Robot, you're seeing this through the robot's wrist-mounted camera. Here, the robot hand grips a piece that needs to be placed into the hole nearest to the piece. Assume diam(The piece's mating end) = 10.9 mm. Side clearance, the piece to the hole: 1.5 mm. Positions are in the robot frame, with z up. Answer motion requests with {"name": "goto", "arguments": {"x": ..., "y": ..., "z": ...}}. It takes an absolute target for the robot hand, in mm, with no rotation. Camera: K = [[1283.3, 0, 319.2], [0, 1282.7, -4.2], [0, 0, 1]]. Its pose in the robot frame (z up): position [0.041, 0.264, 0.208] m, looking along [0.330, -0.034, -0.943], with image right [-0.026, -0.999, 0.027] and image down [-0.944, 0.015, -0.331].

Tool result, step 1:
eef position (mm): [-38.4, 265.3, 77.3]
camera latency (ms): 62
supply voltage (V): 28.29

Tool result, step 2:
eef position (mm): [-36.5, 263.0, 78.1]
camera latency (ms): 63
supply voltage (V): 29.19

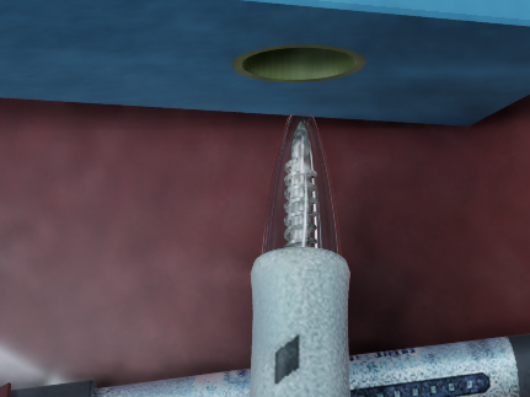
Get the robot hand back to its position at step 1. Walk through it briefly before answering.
Now at [-36.5, 263.0, 78.1]
Move by [-1.9, 2.3, -0.8]
x: -36.5 - 1.9 = -38.4
y: 263.0 + 2.3 = 265.3
z: 78.1 - 0.8 = 77.3
Final answer: {"name": "goto", "arguments": {"x": -38.4, "y": 265.3, "z": 77.3}}
